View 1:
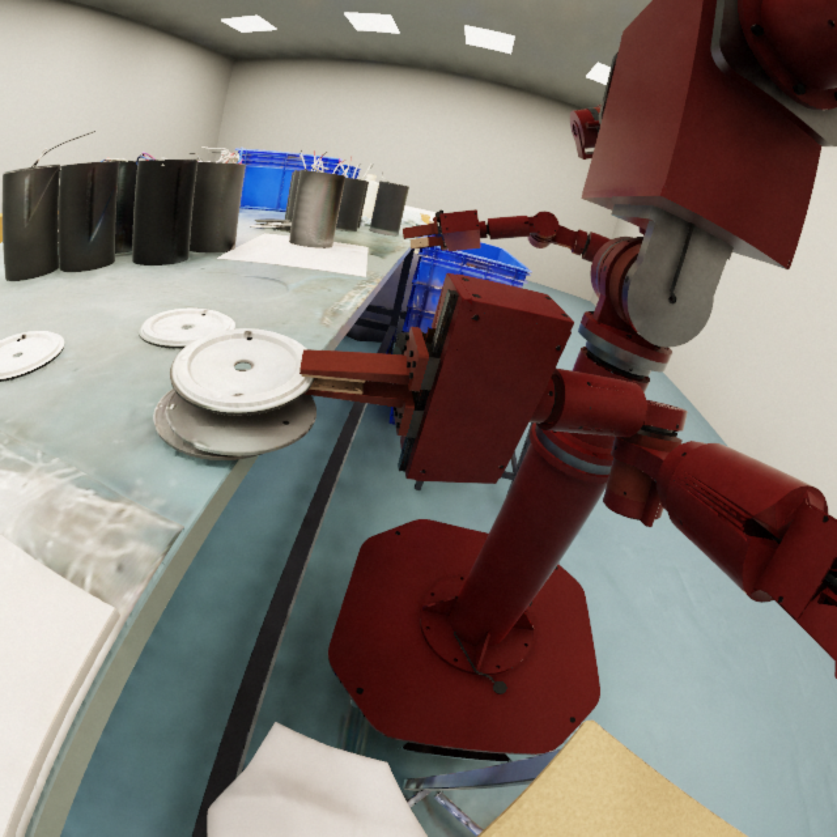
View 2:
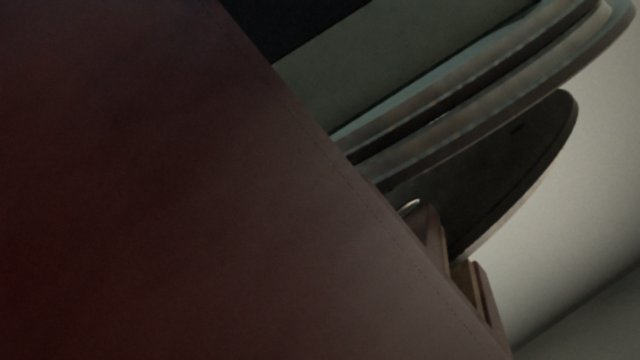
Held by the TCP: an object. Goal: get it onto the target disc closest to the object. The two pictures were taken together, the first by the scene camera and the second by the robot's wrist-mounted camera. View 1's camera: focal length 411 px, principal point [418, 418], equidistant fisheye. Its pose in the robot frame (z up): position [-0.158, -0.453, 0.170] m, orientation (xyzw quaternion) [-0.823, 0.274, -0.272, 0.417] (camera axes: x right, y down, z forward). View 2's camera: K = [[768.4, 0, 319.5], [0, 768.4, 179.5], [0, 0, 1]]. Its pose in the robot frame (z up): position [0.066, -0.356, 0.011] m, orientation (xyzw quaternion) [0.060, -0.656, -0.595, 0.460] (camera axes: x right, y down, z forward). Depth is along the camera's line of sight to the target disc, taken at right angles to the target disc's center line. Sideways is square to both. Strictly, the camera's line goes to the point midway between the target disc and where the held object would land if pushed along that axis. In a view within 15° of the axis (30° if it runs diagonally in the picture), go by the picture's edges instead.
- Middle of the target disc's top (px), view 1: [241, 403]
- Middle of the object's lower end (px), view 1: [242, 368]
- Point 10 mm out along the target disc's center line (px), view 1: [241, 389]
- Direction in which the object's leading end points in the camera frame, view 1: [-0.23, 0.76, 0.60]
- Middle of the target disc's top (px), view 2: [437, 121]
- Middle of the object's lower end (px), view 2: [400, 212]
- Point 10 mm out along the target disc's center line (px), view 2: [459, 158]
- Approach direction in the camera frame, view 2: [-0.53, -0.84, -0.13]
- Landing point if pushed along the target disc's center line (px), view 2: [367, 160]
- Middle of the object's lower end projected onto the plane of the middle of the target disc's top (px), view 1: [242, 388]
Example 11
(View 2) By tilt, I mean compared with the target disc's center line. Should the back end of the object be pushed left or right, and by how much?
Left, 7.1°
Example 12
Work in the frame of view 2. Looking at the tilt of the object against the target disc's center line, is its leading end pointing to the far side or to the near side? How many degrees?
0.0 deg
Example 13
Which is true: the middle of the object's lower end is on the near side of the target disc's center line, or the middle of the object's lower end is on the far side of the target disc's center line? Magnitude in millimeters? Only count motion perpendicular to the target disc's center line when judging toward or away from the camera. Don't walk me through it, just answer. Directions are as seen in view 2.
Far side, 5.0 mm
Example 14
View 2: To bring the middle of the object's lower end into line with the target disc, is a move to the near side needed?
Yes
